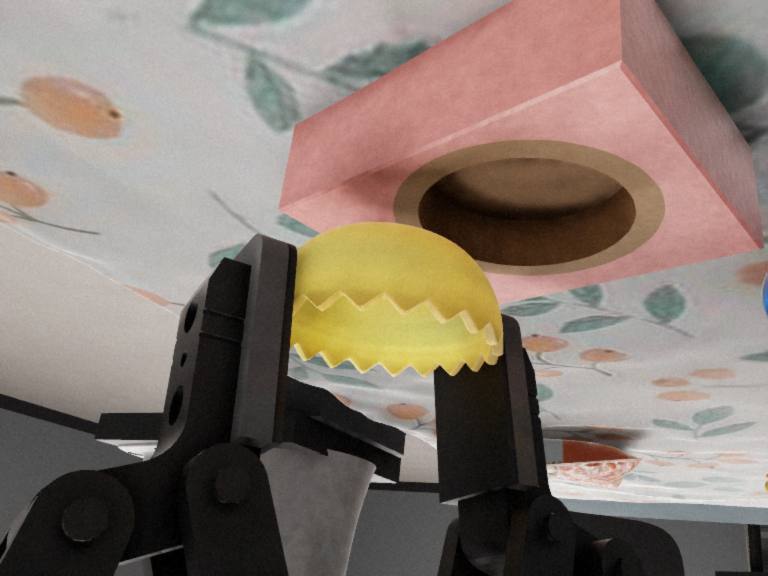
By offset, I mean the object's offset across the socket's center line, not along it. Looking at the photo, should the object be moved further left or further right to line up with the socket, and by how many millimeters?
Further right, 27.5 mm
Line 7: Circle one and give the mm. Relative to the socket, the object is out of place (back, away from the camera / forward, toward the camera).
Forward, toward the camera, 7.1 mm
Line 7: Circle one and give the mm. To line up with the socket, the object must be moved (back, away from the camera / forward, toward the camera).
Back, away from the camera, 7.1 mm
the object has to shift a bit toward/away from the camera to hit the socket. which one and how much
away, 7.1 mm
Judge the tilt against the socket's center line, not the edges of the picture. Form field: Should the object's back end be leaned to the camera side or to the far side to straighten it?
The back end should be leaned 3.0° to the camera side.
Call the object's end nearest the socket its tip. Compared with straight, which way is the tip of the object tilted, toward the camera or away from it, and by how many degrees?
Toward the camera, 3.0°
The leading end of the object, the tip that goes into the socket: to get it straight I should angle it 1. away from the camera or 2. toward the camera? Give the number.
1
